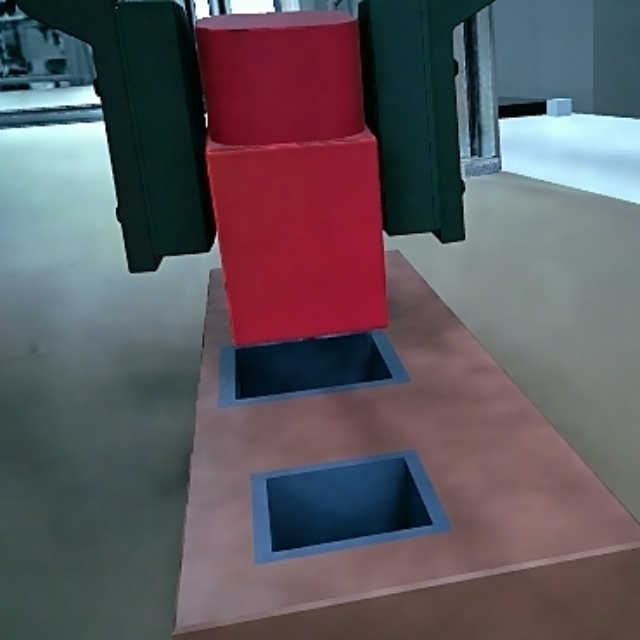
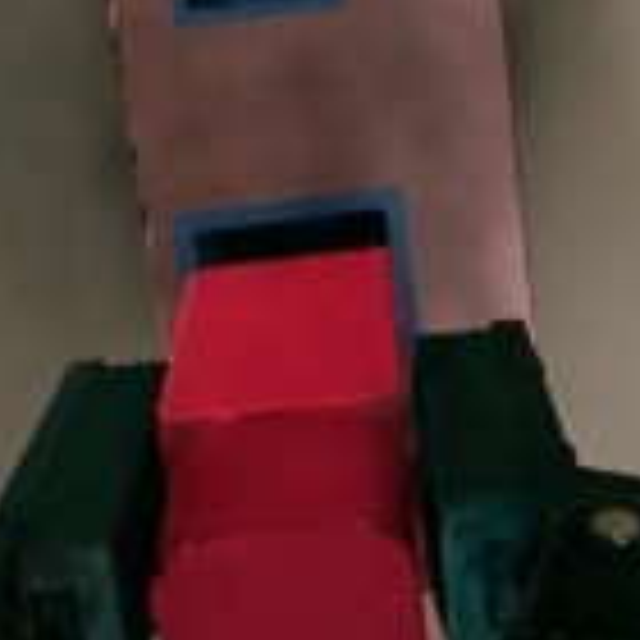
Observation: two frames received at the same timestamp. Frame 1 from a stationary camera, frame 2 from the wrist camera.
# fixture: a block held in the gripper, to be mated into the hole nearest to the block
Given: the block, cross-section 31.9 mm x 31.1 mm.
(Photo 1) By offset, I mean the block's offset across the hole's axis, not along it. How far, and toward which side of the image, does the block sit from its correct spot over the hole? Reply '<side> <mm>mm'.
right 1mm
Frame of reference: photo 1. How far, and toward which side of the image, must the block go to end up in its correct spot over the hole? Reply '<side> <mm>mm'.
left 1mm
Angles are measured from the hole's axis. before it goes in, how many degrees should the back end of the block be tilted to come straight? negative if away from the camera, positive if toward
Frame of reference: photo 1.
-8°
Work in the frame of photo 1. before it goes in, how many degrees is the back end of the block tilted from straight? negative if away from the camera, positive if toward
+8°
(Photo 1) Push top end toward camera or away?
away
